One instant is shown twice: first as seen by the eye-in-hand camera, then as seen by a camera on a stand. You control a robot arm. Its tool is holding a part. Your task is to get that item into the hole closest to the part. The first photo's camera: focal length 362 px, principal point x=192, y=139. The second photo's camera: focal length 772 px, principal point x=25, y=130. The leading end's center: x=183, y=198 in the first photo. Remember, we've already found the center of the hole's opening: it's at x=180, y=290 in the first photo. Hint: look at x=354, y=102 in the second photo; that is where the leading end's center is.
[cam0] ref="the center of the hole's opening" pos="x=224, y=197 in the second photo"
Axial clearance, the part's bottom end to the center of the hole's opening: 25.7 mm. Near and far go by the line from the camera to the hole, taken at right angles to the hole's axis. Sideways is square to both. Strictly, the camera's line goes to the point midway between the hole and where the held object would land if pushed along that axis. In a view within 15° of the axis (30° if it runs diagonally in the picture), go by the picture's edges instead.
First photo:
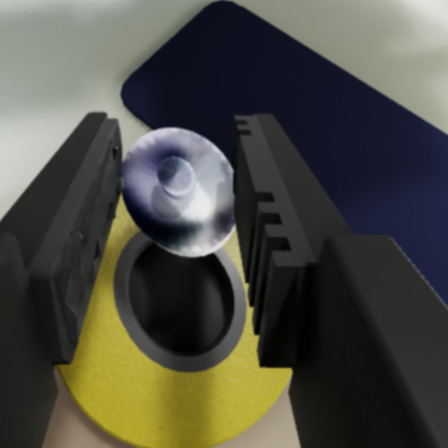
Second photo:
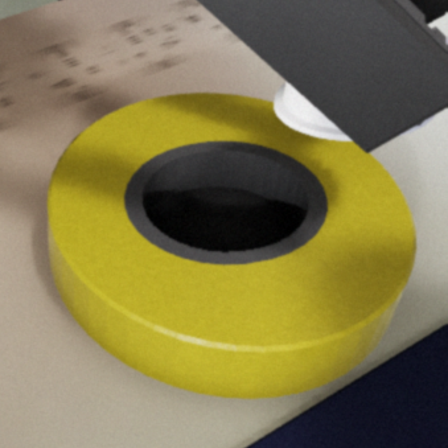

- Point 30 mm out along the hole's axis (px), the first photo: x=188, y=282
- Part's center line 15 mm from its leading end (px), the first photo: x=180, y=183
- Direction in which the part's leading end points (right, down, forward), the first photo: [0.00, 0.32, 0.95]
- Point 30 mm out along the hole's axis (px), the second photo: x=248, y=62
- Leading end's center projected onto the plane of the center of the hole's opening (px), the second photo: x=321, y=217
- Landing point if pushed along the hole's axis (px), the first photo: x=177, y=224
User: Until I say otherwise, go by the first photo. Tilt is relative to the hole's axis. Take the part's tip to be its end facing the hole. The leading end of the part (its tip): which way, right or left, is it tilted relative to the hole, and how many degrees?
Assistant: Right, 4.9°
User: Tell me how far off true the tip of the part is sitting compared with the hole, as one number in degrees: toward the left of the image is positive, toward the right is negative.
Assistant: -4.9°
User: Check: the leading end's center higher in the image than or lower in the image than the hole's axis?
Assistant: Higher
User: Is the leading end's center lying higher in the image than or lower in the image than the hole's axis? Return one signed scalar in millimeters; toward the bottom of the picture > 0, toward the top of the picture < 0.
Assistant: -16.8
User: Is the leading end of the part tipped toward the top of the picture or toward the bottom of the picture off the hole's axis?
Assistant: Up
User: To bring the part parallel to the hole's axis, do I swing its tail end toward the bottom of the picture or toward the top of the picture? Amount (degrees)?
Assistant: Up, 6.7°
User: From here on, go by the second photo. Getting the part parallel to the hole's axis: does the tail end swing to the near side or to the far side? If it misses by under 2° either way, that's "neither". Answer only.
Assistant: Near side
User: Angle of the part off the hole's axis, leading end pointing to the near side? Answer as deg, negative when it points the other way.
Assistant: 5.0
